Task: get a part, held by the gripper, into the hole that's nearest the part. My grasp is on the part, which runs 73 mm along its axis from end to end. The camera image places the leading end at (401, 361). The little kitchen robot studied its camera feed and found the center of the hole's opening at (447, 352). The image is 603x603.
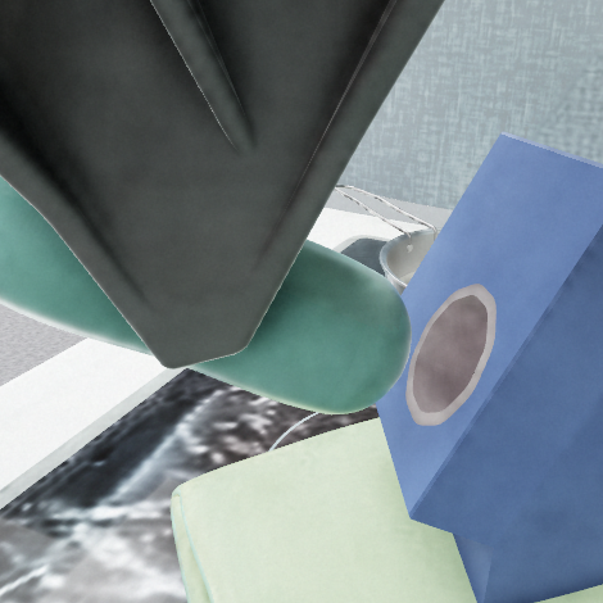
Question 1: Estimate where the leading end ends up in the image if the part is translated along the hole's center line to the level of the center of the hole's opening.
(474, 394)

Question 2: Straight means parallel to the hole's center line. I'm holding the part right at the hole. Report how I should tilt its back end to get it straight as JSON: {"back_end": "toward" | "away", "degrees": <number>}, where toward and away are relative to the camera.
{"back_end": "toward", "degrees": 2}

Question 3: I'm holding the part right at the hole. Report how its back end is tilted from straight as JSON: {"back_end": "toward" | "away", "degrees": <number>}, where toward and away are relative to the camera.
{"back_end": "away", "degrees": 2}

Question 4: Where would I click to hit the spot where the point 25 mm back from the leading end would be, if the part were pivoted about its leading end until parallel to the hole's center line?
(274, 304)

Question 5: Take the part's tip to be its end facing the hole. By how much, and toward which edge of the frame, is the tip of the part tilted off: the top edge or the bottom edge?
3° toward the top edge

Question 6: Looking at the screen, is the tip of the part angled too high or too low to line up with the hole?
Too high

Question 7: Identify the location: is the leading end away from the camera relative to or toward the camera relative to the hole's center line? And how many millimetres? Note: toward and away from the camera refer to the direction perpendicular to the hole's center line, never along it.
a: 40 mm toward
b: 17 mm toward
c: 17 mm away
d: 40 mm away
b

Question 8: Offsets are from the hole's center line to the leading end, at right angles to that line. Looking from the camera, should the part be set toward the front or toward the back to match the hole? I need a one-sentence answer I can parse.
It should be set toward the back.

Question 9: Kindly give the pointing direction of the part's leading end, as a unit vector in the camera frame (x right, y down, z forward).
[0.86, 0.40, 0.31]

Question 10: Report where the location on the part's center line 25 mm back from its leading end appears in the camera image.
(271, 310)

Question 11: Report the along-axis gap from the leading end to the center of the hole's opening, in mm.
16 mm

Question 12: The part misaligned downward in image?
Yes

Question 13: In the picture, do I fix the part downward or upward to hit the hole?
Fix it upward in the picture.
